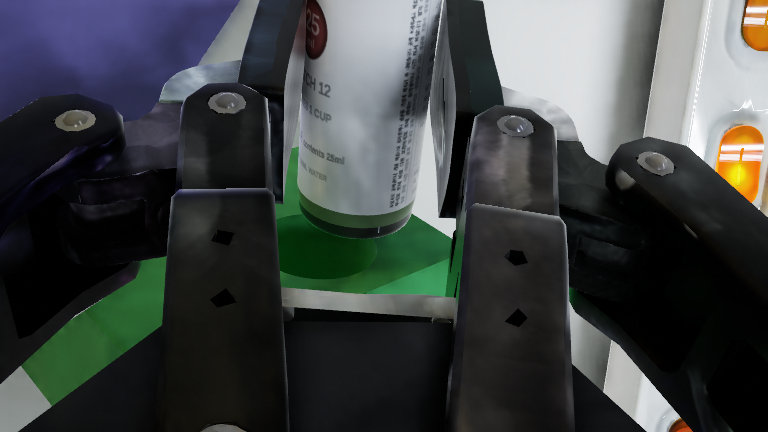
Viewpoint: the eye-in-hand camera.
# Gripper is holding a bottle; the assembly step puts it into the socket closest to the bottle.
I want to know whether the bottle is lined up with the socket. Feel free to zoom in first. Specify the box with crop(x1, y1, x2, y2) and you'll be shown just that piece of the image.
crop(120, 0, 550, 430)
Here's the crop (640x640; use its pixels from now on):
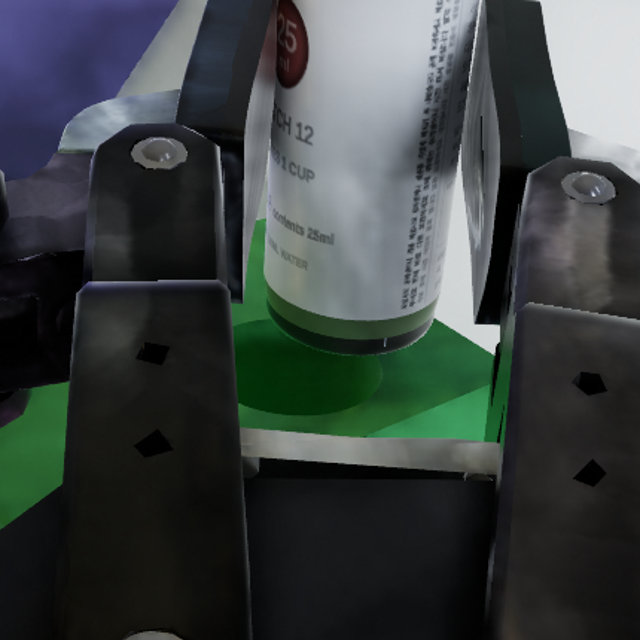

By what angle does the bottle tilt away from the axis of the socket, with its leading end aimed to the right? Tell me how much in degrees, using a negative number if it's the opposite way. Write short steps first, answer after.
Leading end at (349, 317)
30 mm back along its center line: (367, 114)
If it were straight, that would be at (373, 112)
The difference has a component of 5.2 px to the left
At about 7.93 px/mm, that's 5.2 / 7.93 = 0.7 mm
Its back end leans asin(0.7 / 30) = 1° that way, so its leading end points to the right
Answer: 1

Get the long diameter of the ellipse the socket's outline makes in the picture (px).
183

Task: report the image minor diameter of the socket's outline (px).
95

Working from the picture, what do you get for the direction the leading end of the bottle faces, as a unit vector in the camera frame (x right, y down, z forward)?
[-0.10, 0.85, 0.52]

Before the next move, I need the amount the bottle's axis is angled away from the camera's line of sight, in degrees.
59

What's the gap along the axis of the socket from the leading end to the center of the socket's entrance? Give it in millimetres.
7.8 mm

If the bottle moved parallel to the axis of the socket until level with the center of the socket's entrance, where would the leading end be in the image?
(343, 365)

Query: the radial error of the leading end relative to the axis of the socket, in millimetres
7.3
